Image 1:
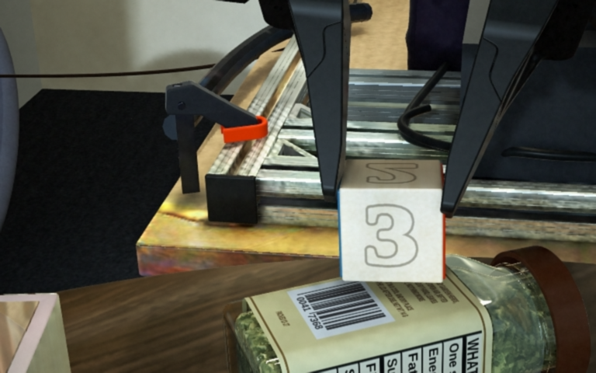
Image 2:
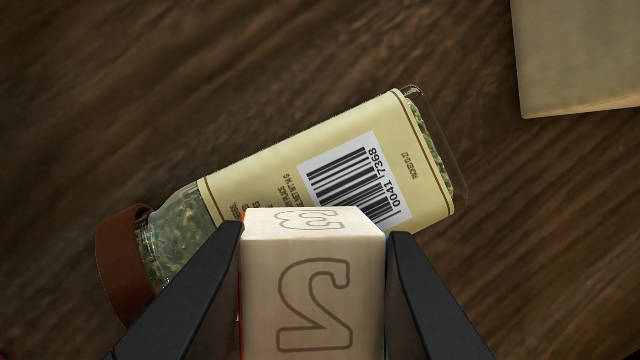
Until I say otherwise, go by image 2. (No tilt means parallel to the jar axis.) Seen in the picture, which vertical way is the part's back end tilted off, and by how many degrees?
Down, 7°
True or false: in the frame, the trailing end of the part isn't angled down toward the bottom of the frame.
False
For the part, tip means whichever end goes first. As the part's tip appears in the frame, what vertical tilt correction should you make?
Tip tilted down
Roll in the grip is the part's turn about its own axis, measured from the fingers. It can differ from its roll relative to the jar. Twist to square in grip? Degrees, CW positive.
+4°
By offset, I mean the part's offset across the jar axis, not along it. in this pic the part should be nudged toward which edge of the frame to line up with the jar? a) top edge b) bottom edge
a
